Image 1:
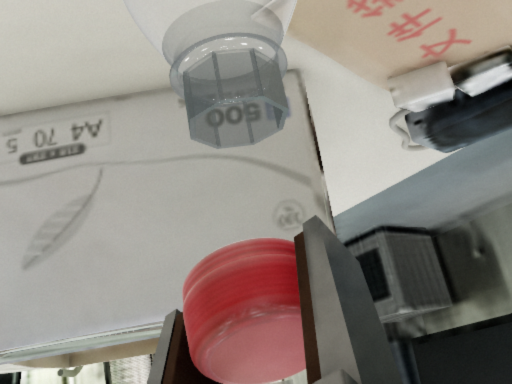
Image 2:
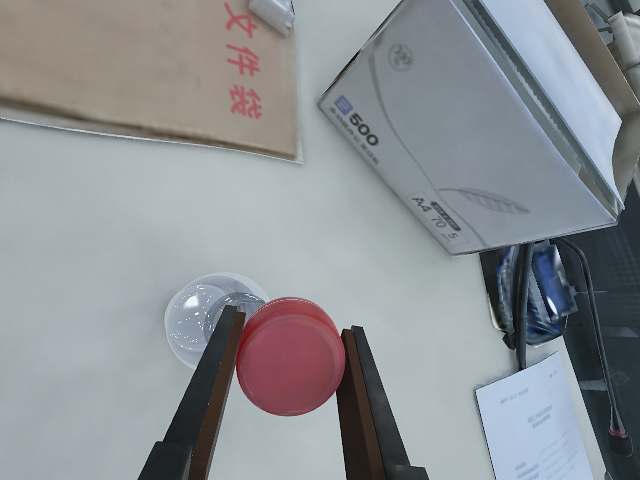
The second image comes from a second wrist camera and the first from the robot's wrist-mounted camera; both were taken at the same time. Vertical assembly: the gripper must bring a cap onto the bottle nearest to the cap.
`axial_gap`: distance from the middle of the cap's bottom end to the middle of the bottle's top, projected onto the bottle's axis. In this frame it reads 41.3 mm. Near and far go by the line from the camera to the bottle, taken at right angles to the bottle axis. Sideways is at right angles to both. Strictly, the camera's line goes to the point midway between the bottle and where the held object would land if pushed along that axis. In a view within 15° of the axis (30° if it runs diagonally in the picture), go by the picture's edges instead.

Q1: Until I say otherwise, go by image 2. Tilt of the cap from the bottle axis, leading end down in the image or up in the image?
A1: up
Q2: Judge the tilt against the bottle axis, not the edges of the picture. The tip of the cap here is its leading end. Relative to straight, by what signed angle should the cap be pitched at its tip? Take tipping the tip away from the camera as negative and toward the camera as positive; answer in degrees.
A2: +13.0°
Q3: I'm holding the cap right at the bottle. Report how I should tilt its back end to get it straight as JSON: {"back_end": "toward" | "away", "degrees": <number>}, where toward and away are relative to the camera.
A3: {"back_end": "away", "degrees": 13.0}
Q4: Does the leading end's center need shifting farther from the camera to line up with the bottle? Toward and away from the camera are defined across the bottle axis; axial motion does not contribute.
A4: no
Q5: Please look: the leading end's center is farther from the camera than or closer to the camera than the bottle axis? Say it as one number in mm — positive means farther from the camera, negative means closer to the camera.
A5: +3.6
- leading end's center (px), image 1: (251, 282)
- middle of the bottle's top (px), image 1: (238, 124)
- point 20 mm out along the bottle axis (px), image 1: (251, 195)
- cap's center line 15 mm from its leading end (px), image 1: (264, 340)
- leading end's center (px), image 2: (289, 342)
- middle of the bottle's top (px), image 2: (250, 328)
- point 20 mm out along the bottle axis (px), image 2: (263, 331)
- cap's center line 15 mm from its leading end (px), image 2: (291, 363)
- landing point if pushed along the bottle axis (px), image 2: (257, 333)
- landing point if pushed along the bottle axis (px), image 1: (223, 127)
